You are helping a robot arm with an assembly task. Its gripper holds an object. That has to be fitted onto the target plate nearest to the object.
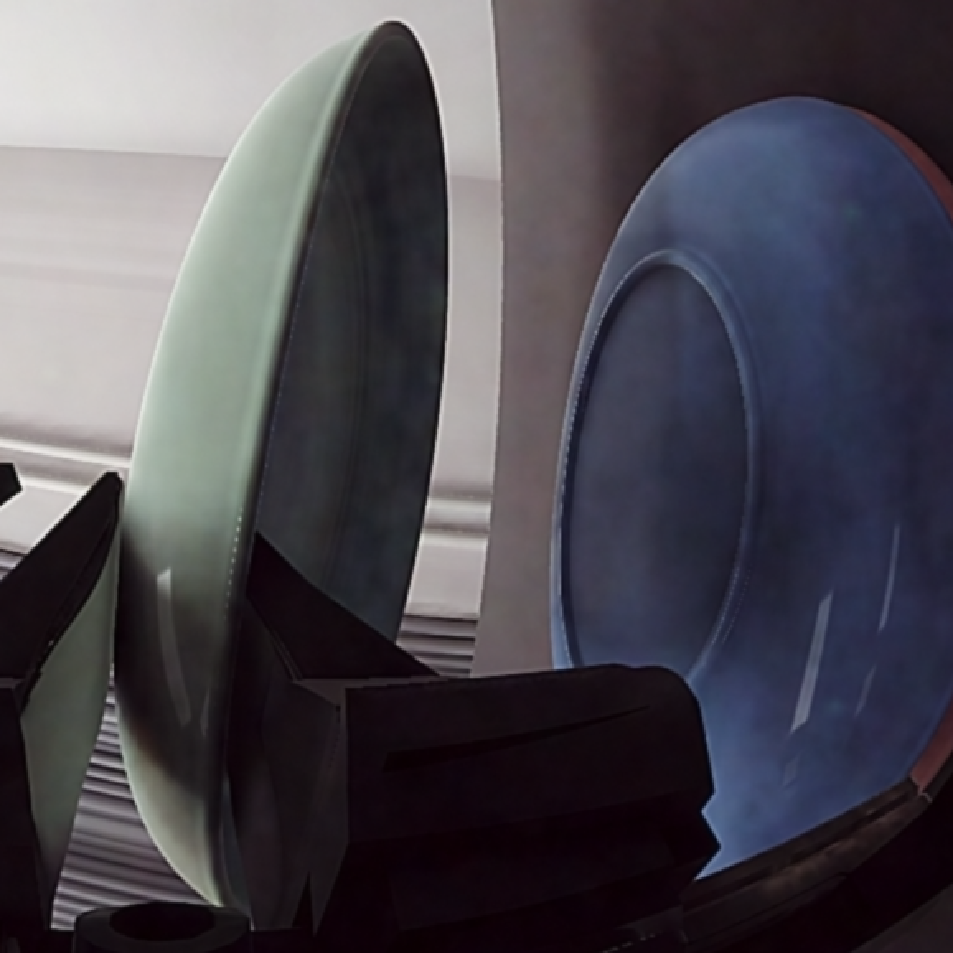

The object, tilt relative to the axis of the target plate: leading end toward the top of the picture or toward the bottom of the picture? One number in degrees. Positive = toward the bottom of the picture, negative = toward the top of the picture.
3.0

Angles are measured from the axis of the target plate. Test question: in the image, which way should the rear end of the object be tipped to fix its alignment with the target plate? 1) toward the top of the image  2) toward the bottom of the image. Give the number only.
2

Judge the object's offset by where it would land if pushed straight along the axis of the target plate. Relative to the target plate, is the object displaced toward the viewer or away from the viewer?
Toward the viewer

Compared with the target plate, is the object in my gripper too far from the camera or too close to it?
It's too close to the camera.

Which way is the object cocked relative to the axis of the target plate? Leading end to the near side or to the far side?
near side

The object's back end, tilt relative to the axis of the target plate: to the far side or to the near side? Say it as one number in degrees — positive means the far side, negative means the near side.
13.6

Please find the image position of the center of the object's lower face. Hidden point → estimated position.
(391, 481)

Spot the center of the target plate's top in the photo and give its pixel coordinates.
(631, 490)

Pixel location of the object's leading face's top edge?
(435, 81)

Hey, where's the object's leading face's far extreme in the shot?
(429, 487)

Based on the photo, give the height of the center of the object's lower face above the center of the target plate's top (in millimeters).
63.4 mm

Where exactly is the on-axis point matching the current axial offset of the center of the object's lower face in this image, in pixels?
(386, 477)

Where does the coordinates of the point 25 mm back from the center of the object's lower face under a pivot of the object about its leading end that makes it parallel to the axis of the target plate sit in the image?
(281, 470)

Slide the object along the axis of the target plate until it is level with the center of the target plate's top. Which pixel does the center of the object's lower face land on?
(650, 493)

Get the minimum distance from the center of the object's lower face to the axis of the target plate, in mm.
12.3 mm
